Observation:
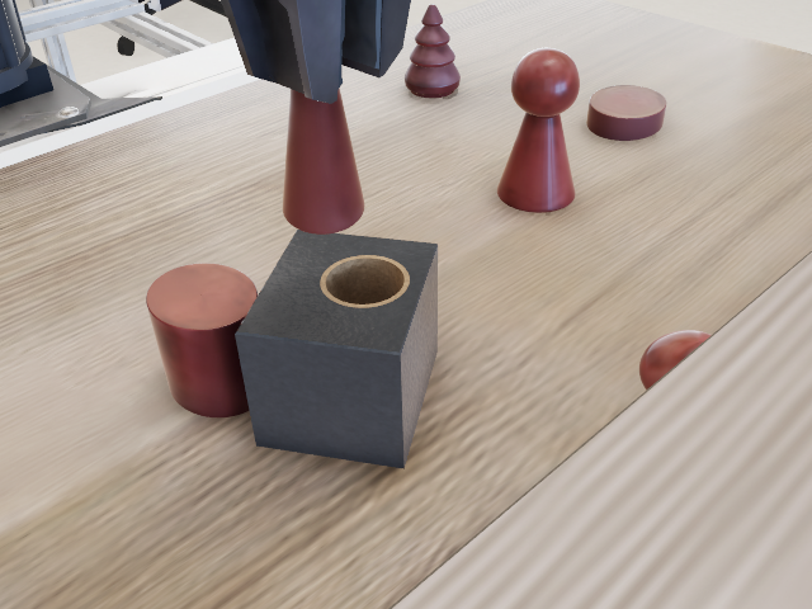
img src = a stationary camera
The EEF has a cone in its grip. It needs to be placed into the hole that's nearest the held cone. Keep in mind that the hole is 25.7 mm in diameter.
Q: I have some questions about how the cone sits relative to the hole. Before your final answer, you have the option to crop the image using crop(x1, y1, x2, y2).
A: crop(80, 50, 480, 450)
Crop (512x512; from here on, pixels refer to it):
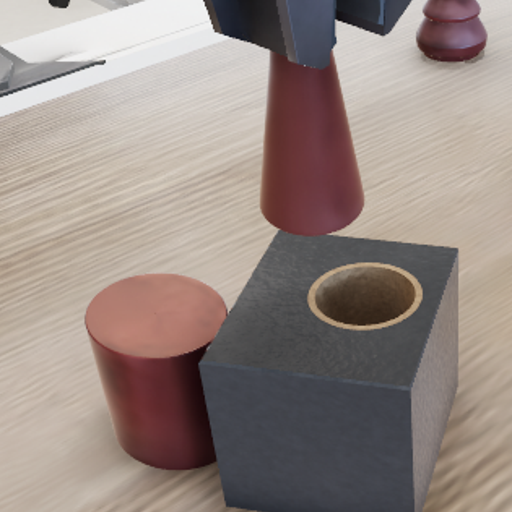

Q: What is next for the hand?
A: Swing the cone's top 10° away from the camera, pivoting on its lower end. Move the cone 11.1 mm right. Then guide it straight in.

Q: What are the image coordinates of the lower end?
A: [312, 201]

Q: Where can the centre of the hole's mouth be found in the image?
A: [365, 294]

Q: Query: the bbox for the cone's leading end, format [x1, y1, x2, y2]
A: [259, 167, 364, 236]

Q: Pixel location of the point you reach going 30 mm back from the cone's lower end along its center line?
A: [304, 96]

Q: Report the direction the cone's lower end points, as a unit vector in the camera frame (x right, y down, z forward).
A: [-0.02, 0.67, 0.74]

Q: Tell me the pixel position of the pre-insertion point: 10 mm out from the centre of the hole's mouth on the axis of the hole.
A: [363, 262]

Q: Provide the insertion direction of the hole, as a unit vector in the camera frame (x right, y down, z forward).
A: [0.02, 0.79, 0.61]

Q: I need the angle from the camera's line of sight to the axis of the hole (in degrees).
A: 54°

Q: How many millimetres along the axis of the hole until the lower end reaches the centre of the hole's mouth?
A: 28.6 mm

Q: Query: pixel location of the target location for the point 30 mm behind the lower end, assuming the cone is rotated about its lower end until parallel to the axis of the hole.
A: [301, 83]

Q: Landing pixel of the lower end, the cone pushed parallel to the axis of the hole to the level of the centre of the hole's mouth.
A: [321, 298]

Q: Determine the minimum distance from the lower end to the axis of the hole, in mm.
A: 11.1 mm
